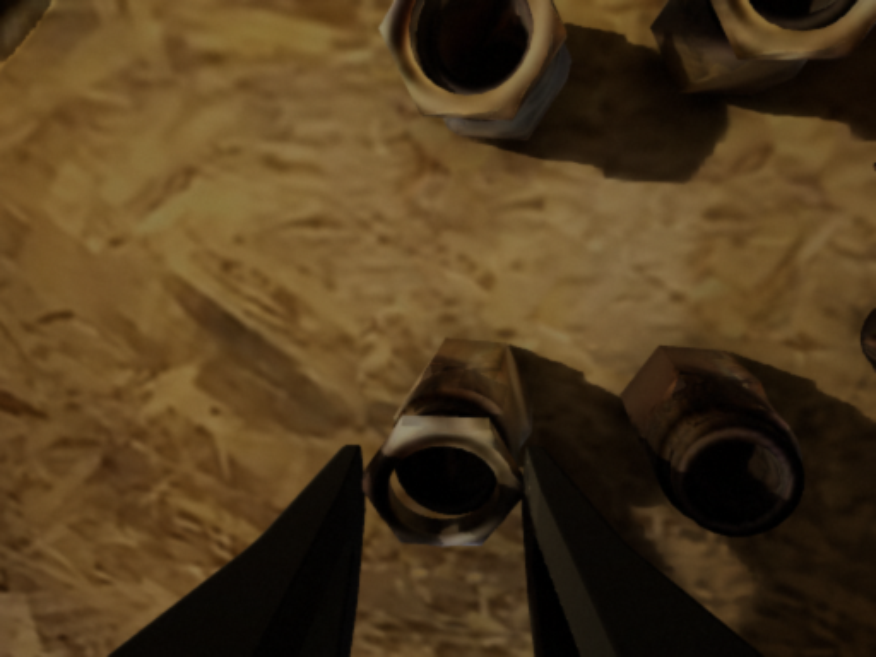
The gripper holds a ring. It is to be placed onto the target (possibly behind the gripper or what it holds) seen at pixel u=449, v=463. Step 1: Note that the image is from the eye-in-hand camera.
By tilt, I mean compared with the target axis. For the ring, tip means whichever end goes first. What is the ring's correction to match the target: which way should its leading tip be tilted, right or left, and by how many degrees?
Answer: Right, 10.9 degrees

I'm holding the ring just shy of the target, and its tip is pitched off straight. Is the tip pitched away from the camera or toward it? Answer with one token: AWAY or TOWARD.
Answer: TOWARD

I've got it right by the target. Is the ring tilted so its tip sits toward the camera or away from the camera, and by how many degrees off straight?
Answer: Tip toward the camera, 9.8°
